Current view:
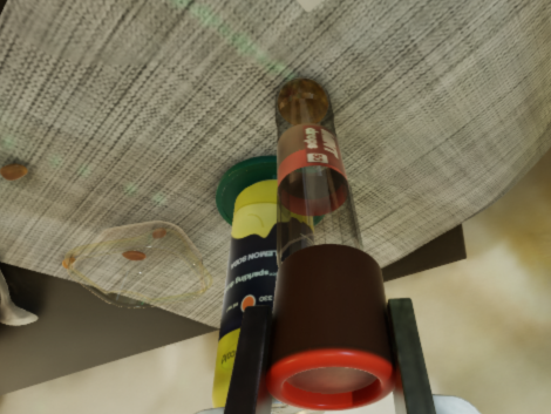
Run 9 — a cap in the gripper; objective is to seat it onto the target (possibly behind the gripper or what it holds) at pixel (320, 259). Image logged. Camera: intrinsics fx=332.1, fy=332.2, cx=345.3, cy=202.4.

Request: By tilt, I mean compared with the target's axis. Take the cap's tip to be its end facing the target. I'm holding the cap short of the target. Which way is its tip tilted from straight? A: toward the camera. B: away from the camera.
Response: B
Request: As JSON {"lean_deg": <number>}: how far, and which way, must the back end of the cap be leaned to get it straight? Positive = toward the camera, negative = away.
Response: {"lean_deg": -7}
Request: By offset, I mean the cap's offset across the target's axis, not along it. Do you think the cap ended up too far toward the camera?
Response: No
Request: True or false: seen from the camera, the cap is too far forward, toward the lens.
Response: False
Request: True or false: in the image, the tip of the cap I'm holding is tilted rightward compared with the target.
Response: True
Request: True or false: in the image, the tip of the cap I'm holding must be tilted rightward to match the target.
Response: False
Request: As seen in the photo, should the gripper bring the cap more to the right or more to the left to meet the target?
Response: It should bring it more to the left.
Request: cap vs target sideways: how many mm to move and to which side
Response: 2.7 mm, left
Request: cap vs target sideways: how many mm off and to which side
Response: 2.7 mm, right
